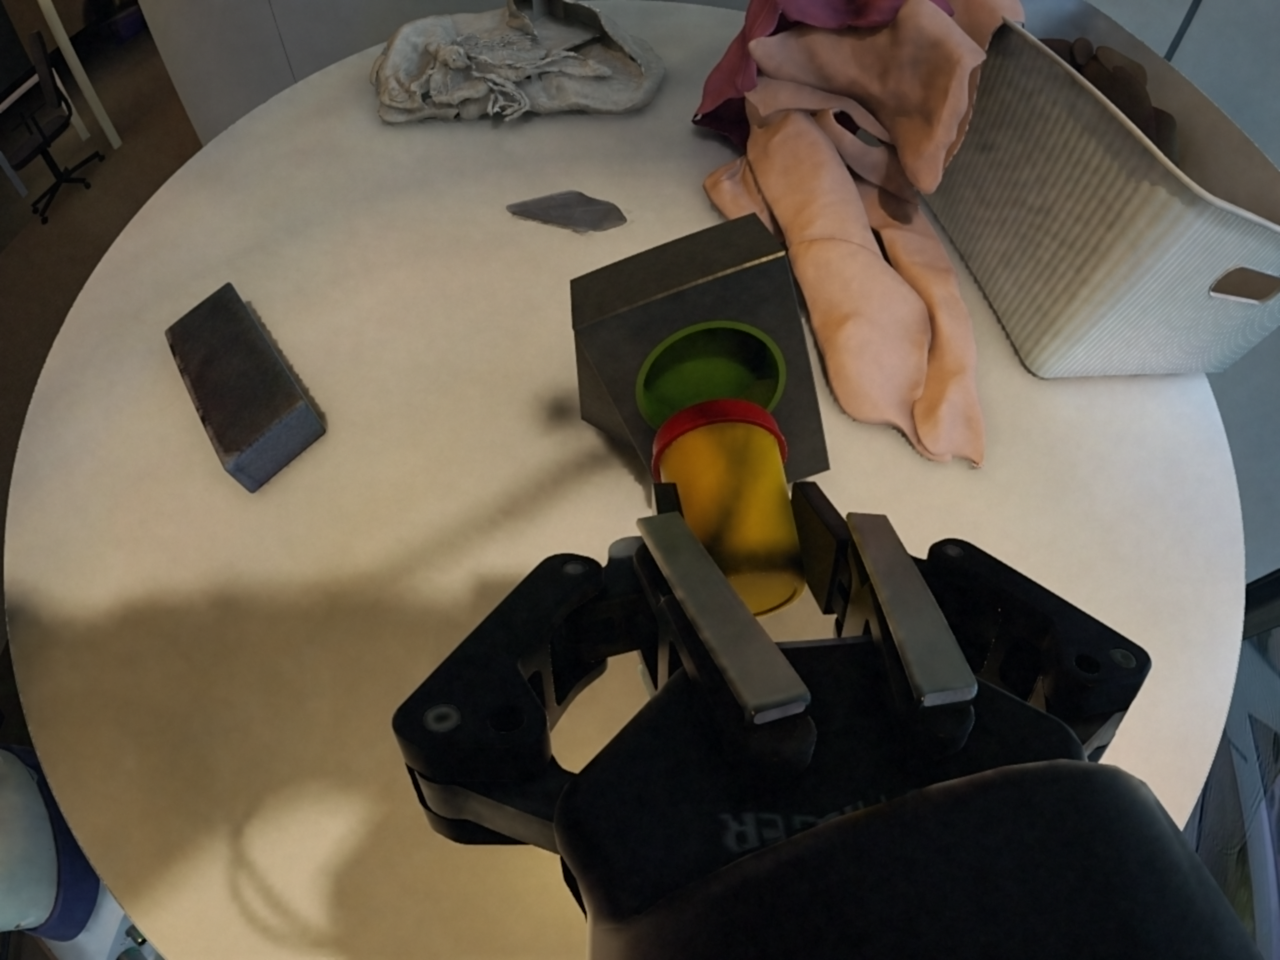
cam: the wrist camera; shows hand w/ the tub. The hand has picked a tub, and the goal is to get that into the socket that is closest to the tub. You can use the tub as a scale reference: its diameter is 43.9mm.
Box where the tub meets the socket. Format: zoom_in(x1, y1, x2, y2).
zoom_in(500, 210, 880, 590)
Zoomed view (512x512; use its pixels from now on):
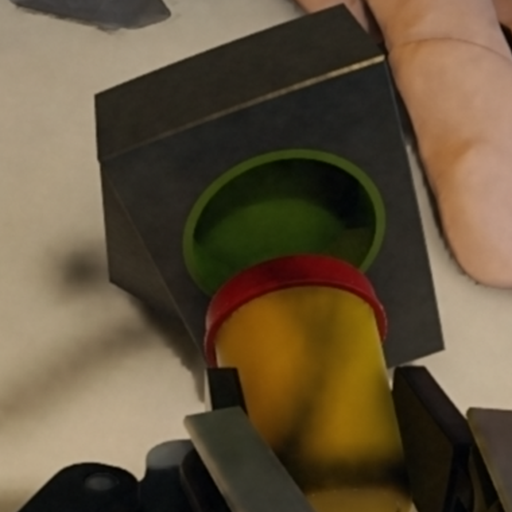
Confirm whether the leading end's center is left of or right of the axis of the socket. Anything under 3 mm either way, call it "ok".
left
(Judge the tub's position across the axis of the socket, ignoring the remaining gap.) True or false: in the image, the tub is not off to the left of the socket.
False
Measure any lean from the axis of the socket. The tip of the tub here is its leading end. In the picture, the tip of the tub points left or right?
right
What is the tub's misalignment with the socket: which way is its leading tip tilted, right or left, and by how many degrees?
Right, 5 degrees
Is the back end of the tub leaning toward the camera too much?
No
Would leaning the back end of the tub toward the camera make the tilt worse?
No
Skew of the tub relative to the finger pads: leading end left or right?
left
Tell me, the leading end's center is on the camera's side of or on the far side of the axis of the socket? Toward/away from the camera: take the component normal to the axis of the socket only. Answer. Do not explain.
far side
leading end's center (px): (291, 312)
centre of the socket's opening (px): (286, 238)
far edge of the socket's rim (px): (306, 303)
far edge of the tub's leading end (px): (307, 359)
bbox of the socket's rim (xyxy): [193, 158, 376, 308]
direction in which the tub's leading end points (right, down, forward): [-0.07, -0.80, 0.59]
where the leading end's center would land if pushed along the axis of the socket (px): (284, 289)
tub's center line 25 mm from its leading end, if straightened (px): (313, 386)
